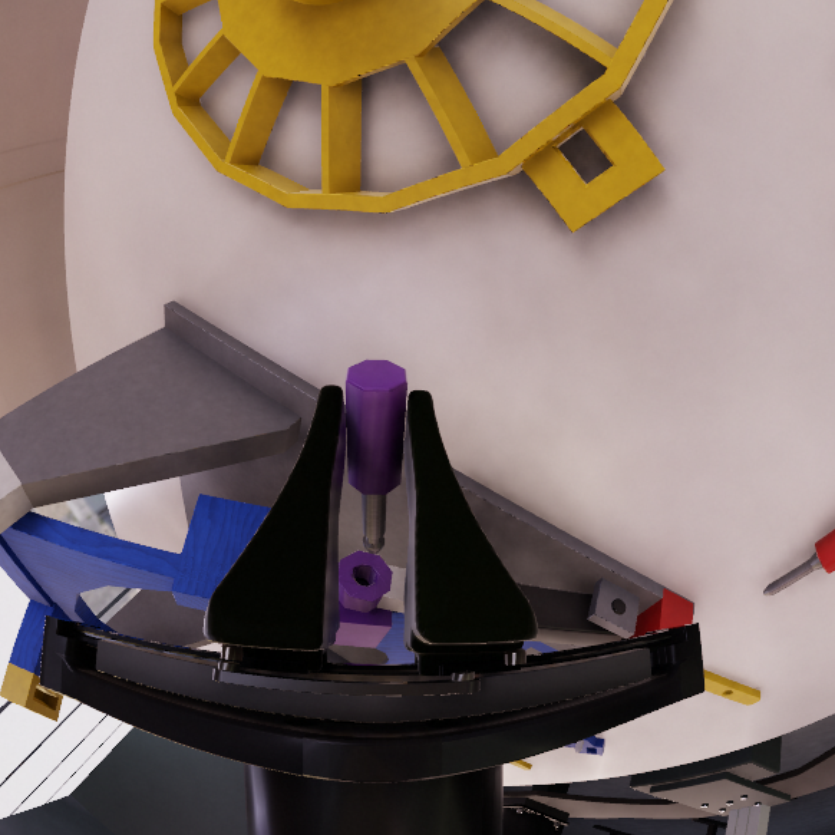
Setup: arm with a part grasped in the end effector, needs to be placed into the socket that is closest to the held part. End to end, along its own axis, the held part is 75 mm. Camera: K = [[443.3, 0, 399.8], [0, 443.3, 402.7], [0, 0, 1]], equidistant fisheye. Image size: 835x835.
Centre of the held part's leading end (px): [373, 550]
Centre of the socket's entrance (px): [365, 575]
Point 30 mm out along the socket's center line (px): [382, 535]
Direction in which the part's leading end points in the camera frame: [-0.05, 0.83, 0.56]
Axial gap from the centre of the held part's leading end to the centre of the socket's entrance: 17.0 mm
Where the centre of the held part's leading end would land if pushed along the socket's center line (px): [364, 571]
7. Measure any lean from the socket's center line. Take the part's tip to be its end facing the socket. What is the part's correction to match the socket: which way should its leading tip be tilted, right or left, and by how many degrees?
Left, 13 degrees
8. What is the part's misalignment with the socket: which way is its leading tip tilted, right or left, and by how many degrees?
Right, 13 degrees
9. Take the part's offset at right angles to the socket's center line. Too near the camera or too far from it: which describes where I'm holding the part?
Too far from it.
